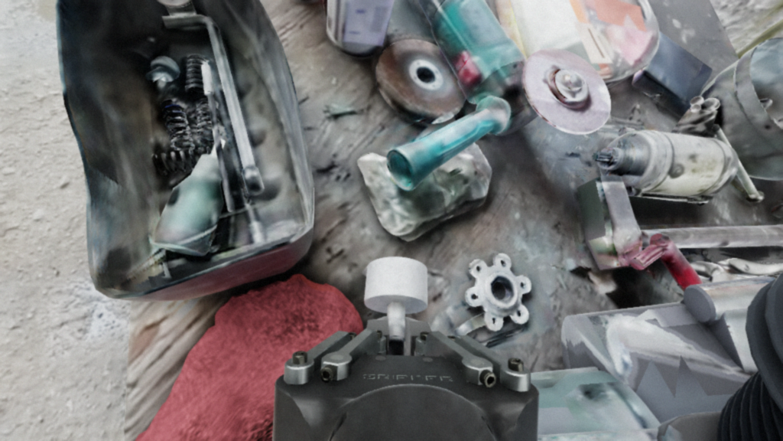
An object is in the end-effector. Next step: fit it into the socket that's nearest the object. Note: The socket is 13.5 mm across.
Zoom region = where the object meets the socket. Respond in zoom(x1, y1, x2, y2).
zoom(330, 280, 430, 380)
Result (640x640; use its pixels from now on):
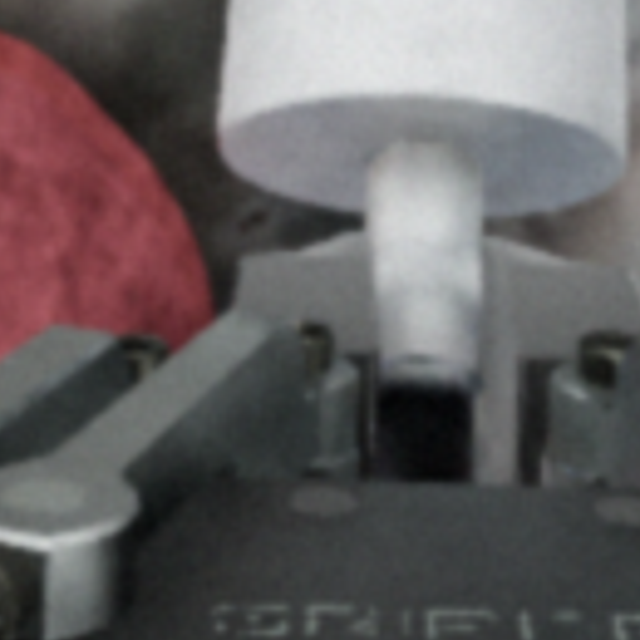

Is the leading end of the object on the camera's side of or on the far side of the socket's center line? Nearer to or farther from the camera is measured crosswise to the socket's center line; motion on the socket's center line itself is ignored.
Camera's side

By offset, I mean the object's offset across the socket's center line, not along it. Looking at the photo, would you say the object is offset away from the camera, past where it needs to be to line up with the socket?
No

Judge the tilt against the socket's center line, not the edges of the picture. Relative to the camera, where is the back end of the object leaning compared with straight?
Toward the camera

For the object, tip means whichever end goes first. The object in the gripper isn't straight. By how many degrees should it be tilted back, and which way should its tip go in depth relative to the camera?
16°, tip toward the camera

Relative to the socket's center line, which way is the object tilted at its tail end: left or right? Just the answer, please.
Right

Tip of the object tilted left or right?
Left
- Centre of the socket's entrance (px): (420, 162)
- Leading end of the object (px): (424, 162)
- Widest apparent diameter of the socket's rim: 116 px
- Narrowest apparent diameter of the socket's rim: 35 px
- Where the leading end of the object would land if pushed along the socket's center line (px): (425, 149)
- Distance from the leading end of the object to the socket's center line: 4.8 mm
